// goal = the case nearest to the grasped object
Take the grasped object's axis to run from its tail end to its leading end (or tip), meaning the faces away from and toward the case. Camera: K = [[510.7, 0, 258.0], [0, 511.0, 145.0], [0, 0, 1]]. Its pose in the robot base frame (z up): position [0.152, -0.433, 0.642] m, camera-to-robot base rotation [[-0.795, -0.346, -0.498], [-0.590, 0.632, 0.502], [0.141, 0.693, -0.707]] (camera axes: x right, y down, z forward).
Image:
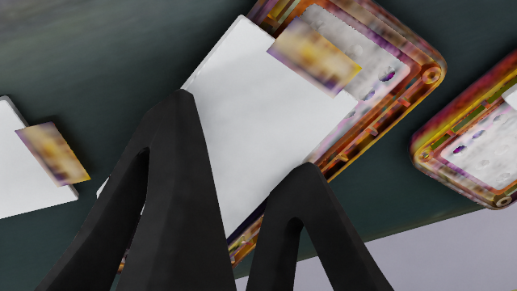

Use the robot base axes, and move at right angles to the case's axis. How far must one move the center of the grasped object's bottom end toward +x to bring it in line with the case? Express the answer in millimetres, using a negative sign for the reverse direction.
-14.0
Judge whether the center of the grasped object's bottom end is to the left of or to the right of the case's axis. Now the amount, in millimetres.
1.6 mm left
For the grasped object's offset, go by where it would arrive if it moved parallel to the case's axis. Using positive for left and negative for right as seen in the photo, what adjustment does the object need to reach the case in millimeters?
-1.6 mm
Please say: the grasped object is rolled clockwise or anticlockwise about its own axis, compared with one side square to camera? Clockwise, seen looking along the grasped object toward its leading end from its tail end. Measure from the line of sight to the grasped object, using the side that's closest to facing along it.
anticlockwise
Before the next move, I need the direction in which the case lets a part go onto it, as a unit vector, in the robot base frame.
[0.00, 0.00, -1.00]
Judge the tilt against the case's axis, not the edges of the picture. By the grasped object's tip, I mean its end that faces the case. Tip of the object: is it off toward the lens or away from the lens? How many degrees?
Away from the lens, 5°
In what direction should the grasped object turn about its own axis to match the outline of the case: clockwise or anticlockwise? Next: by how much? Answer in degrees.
7° anticlockwise
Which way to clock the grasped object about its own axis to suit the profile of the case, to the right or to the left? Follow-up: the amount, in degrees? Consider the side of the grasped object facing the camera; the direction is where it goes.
7° left
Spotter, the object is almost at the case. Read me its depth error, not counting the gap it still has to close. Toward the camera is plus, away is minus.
+19.8 mm
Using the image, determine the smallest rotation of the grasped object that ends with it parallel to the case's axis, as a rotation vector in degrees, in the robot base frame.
[-9, 3, 0]
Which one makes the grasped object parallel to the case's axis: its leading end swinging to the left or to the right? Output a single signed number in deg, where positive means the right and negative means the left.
9
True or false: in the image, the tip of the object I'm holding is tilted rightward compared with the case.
False
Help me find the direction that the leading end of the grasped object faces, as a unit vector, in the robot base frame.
[0.06, 0.16, -0.98]
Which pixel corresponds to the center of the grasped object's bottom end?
(228, 144)
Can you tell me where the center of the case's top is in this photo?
(238, 174)
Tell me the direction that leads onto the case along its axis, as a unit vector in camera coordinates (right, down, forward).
[-0.14, -0.69, 0.71]
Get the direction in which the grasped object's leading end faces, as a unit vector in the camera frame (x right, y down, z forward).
[-0.28, -0.60, 0.75]
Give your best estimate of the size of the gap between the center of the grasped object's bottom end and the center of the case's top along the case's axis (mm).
6.9
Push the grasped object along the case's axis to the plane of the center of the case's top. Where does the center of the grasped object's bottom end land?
(225, 126)
